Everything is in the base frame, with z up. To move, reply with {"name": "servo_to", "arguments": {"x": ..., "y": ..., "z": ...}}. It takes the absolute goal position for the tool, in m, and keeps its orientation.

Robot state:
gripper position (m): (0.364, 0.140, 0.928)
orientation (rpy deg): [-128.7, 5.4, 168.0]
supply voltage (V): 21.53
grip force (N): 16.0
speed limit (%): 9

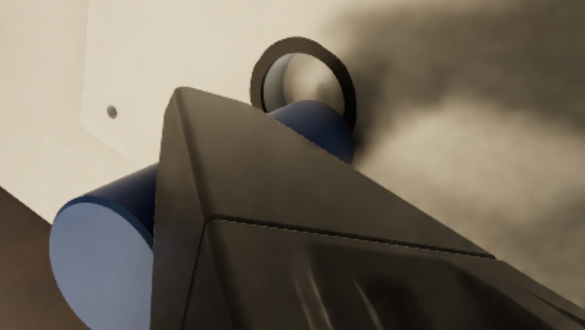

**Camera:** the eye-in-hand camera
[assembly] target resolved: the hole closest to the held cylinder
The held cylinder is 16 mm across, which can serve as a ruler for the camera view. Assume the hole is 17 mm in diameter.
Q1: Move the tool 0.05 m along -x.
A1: {"name": "servo_to", "arguments": {"x": 0.314, "y": 0.140, "z": 0.928}}
